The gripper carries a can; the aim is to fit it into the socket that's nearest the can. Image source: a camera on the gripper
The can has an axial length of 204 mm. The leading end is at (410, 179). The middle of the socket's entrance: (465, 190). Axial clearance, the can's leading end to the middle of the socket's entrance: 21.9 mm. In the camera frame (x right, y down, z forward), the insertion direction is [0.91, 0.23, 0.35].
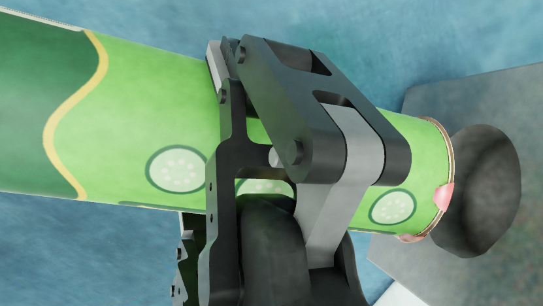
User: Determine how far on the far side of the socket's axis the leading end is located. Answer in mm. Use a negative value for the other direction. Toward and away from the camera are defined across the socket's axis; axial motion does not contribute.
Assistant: 19

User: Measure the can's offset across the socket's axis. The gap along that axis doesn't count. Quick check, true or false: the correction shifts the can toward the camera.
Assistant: True

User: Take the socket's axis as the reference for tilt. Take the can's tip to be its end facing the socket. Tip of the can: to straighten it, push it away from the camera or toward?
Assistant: Toward

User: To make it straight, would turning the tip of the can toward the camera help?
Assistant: Yes

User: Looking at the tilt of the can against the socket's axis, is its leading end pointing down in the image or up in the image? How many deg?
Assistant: up, 3°

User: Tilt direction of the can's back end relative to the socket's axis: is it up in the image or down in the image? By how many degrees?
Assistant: down, 3°

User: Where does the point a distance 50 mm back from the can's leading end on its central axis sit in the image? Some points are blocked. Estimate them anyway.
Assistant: (328, 164)

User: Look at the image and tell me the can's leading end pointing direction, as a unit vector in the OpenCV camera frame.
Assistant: [0.90, 0.18, 0.40]

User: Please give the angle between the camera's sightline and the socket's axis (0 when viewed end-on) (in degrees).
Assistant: 50°

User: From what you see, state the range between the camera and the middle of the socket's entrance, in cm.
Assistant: 21.2 cm
